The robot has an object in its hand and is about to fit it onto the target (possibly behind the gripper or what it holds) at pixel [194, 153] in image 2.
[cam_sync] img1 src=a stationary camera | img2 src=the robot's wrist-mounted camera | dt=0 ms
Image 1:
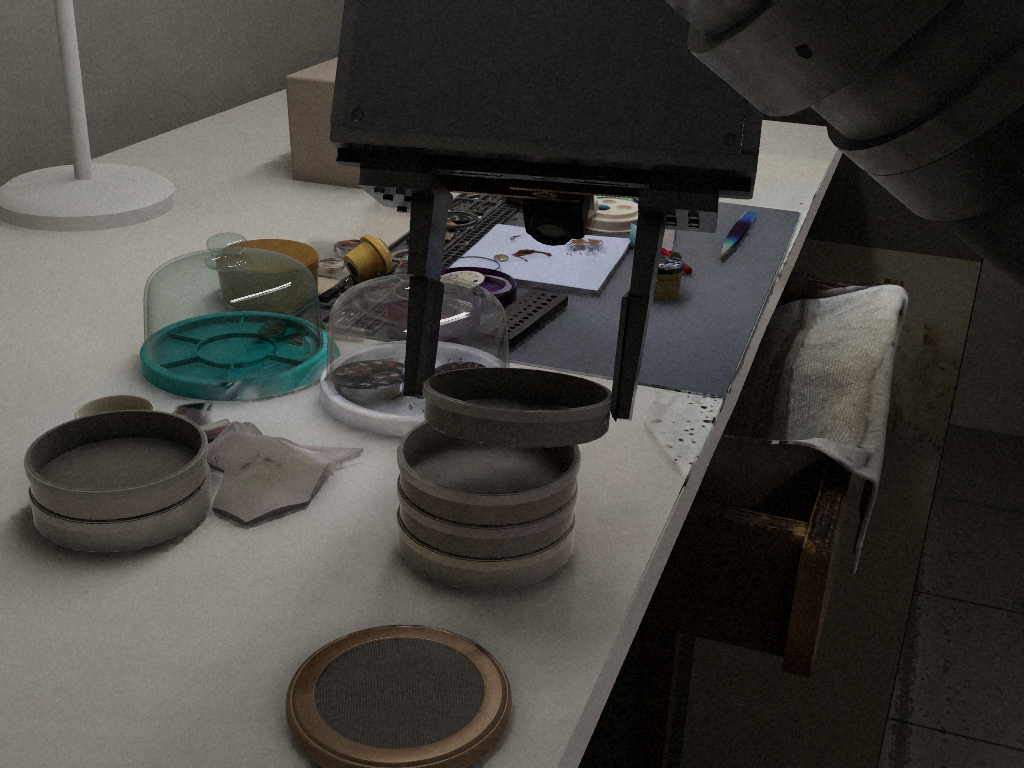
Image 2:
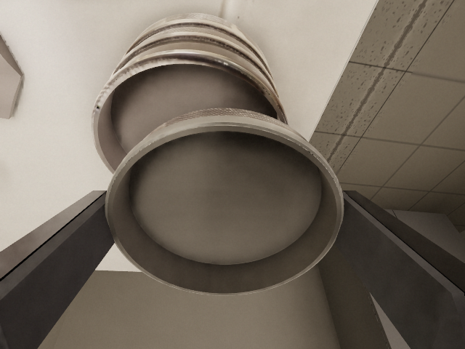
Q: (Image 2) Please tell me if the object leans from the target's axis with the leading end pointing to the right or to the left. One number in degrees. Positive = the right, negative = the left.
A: +1
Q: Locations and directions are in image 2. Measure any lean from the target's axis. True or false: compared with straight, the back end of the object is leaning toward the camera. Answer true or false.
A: true
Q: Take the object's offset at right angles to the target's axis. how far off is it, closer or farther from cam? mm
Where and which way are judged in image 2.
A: farther, 7 mm
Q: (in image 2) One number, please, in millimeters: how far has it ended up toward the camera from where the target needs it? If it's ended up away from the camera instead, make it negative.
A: -7 mm
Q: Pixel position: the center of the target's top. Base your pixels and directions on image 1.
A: (489, 449)
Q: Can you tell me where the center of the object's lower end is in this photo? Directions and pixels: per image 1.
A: (516, 422)
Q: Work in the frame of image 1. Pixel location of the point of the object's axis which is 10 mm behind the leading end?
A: (518, 395)
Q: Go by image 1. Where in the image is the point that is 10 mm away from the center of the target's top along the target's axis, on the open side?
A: (489, 425)
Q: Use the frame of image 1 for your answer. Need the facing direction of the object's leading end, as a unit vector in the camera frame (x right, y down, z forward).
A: [-0.06, 0.97, 0.22]
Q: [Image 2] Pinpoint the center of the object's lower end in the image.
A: (226, 203)
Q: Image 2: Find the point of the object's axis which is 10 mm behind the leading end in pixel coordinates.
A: (226, 224)
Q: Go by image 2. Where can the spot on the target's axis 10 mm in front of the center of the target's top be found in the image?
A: (192, 173)
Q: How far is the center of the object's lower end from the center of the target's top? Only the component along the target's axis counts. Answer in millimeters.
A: 17 mm
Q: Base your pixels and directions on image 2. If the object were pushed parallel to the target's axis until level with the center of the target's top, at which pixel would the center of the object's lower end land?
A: (225, 168)
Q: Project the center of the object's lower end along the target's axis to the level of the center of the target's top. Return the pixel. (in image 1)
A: (514, 462)
